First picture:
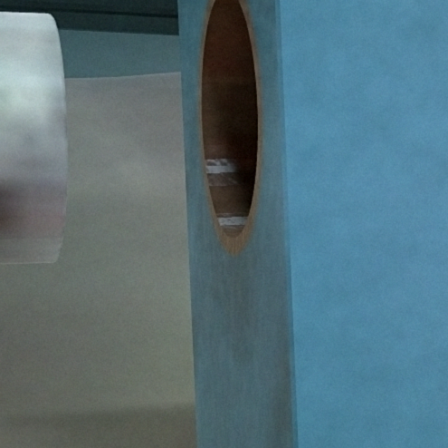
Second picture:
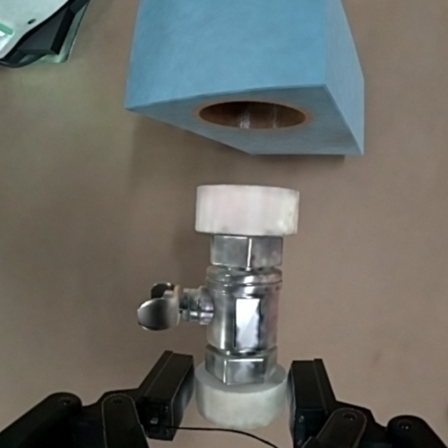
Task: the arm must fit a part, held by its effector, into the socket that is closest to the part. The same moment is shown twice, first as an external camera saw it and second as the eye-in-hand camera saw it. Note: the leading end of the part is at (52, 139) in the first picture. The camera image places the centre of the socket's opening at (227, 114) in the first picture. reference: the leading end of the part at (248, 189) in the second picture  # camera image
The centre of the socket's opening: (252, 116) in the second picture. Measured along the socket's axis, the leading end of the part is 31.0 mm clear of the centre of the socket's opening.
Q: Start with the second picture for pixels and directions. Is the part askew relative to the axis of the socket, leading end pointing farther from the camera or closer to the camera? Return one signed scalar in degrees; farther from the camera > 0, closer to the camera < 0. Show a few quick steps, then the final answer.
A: If it were straight, the part would be seen about 87° from end-on
It's seen about 86° from end-on
Its tail end leans 87 - 86 = 1° closer to the camera, so its leading end points farther from the camera
Answer: 1
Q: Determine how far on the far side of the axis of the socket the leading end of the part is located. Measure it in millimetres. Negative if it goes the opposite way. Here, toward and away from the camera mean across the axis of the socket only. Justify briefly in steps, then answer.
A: The second picture: leading end at (248, 189), socket at (252, 116)
The first picture: leading end at (52, 139), socket at (227, 114)
Let g be the gap along the axis, d the offset away from the second picture's camera, and s the offset to the right in the second picture
s ≈ -0.2 mm
In the second picture it looks 31.1 mm out along the axis: 0.97 g + 0.26 d = 31.1
In the first picture it looks 3.9 mm across the axis (down is positive): 0.94 d + 0.34 s = 3.9
Solving: g = 30.9 mm, d = 4.2 mm
Answer: 4.2
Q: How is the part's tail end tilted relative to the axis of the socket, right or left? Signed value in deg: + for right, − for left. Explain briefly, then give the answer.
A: Leading end at (248, 189)
50 mm back along its center line: (243, 303)
If it were straight, that would be at (244, 302)
The difference has a component of 1.1 px left
At about 2.25 px/mm, that's 1.1 / 2.25 = 0.5 mm
Its tail end leans asin(0.5 / 50) = 1° that way, so its leading end points right
Answer: -1
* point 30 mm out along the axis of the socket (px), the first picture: (58, 116)
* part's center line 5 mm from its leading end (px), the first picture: (23, 139)
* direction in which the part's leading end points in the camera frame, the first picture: [0.93, -0.03, 0.37]
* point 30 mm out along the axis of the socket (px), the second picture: (249, 186)
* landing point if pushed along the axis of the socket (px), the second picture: (251, 119)
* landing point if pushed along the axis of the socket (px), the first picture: (226, 136)
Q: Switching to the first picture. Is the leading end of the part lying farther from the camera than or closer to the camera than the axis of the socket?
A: farther
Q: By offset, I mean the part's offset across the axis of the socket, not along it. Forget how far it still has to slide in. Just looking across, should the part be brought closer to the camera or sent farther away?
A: closer
